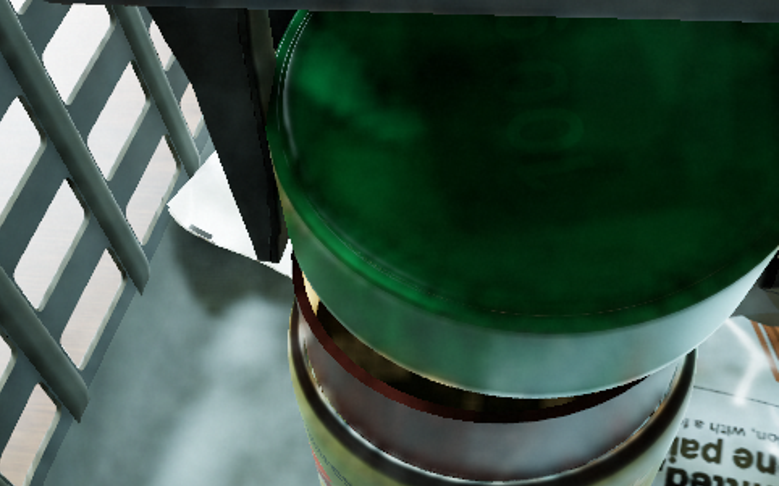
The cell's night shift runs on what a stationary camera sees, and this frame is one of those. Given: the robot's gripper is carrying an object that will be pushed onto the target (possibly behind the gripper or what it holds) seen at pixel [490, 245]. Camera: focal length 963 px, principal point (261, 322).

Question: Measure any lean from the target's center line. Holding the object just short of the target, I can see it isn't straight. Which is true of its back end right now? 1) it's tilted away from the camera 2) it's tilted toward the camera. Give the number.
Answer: 2
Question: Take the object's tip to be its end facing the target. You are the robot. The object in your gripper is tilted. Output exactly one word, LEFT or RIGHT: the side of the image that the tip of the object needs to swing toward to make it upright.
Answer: RIGHT
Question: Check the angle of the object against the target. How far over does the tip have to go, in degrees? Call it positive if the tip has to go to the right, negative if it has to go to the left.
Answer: +3°
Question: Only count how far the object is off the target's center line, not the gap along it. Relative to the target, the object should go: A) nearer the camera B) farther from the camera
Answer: A
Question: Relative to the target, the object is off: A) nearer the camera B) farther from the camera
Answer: B
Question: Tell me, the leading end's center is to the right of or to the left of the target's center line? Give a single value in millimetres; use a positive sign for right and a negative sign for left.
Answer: 3.0
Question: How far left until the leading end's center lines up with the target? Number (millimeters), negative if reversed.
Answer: 3.0
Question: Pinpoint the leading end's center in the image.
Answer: (517, 180)
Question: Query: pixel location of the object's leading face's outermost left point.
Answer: (286, 163)
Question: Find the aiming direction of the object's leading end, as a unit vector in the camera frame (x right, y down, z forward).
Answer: [0.13, 0.44, 0.89]
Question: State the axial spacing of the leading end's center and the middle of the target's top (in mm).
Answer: 9.1 mm
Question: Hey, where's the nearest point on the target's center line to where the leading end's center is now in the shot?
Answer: (493, 204)
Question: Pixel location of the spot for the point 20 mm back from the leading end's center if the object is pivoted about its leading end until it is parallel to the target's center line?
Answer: (527, 71)
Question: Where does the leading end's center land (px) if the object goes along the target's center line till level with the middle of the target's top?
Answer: (513, 221)
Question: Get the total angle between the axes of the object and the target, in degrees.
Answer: 8°
